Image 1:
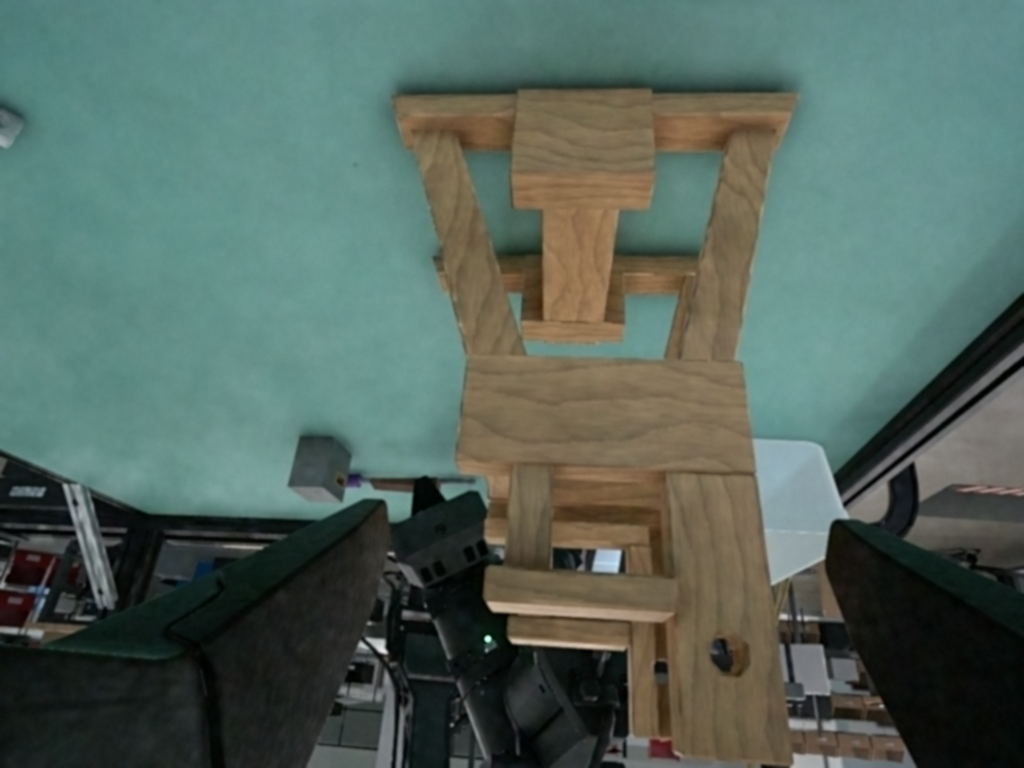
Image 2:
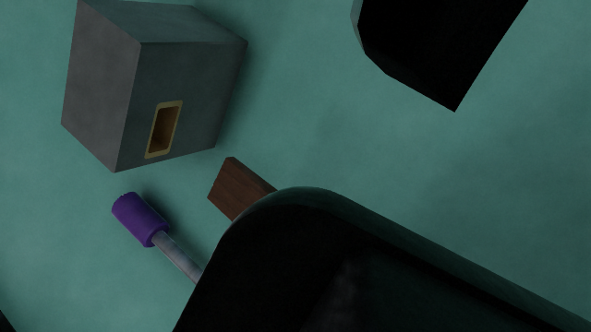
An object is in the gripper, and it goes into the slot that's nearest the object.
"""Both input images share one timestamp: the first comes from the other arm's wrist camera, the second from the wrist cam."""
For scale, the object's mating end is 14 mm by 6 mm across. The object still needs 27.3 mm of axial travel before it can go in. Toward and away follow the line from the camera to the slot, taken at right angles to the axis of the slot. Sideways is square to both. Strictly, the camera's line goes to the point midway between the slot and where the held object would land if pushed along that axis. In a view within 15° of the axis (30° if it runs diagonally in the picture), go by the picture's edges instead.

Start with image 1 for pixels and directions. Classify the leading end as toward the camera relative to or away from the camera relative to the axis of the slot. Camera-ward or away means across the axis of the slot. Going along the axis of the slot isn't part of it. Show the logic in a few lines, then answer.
Image 1: leading end at (371, 484), slot at (340, 480)
Image 2: leading end at (219, 176), slot at (163, 129)
Let g be the gap along the axis, d the offset away from image 1's camera, and s the offset downward in image 1
s ≈ 2.1 mm
In image 1 it looks 24.0 mm out along the axis: 0.92 g + 0.39 d = 24.0
In image 2 it looks 0.3 mm across the axis (down is positive): 0.56 d + 0.83 s = 0.3
Solving: g = 27.2 mm, d = -2.6 mm
Final answer: Toward
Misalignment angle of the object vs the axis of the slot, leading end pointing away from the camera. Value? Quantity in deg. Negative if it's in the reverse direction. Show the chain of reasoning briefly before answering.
If it were straight, the object would be seen about 70° from end-on
It's seen about 71° from end-on
Its back end leans 71 - 70 = 1° away from the camera, so its leading end points toward the camera
Final answer: -1
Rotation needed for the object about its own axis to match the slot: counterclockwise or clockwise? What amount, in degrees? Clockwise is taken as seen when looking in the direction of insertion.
9° counterclockwise
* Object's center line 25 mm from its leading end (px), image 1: (402, 485)
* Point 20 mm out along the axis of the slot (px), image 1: (364, 481)
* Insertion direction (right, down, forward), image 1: [-0.99, 0.00, 0.13]
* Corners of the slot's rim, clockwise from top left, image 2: (158, 108), (179, 105), (167, 149), (147, 153)
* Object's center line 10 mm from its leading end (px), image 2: (244, 198)
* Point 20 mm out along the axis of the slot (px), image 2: (207, 165)
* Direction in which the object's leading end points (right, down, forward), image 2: [-0.74, -0.56, 0.38]
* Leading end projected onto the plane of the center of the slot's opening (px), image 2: (157, 125)
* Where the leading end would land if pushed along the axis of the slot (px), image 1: (338, 483)
